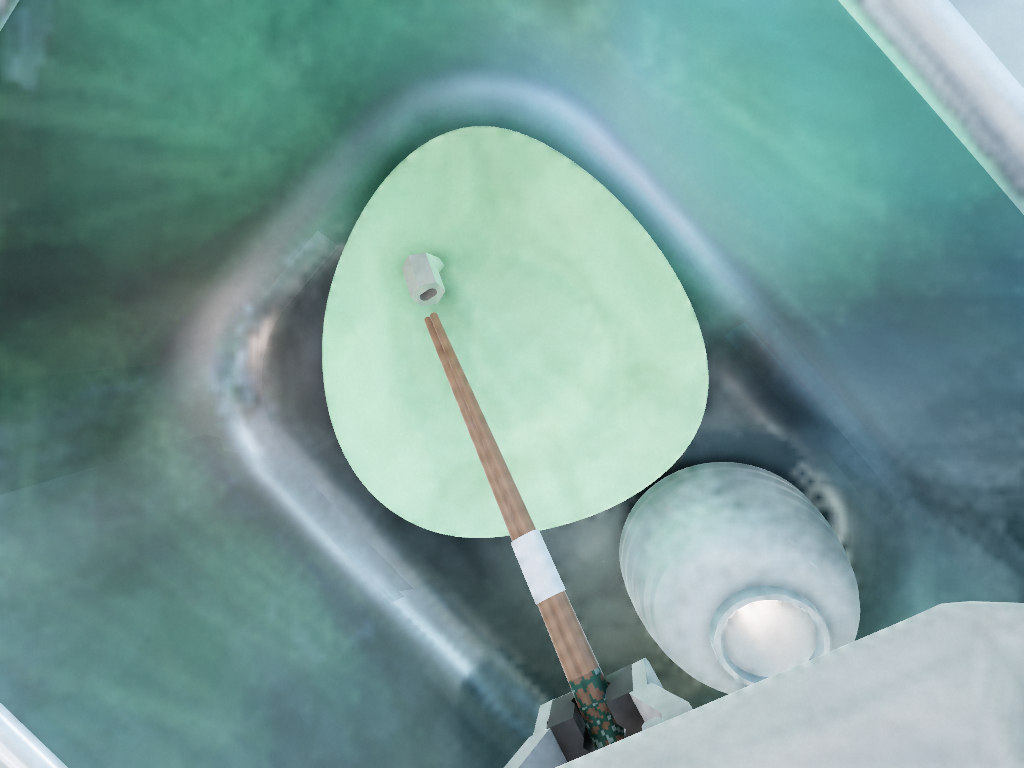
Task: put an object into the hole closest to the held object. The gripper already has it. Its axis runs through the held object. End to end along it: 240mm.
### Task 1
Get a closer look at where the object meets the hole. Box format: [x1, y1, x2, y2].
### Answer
[370, 270, 470, 370]
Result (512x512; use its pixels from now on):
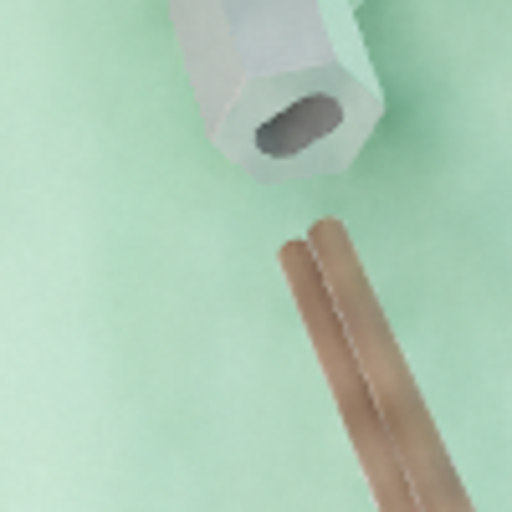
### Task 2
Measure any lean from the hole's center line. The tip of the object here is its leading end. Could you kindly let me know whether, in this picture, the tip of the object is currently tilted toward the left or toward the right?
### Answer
The tip is tilted toward the left.
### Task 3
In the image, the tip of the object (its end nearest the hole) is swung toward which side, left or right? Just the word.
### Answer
left
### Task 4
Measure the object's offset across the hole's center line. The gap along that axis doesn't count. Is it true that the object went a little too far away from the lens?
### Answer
No
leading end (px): (309, 238)
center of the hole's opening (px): (299, 126)
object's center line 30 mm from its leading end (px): (408, 469)
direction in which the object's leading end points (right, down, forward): [-0.39, -0.79, 0.47]
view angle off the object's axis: 49.9°
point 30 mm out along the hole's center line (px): (371, 344)
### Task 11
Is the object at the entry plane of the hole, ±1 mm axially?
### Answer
no
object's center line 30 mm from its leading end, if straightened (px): (386, 476)
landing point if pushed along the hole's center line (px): (268, 111)
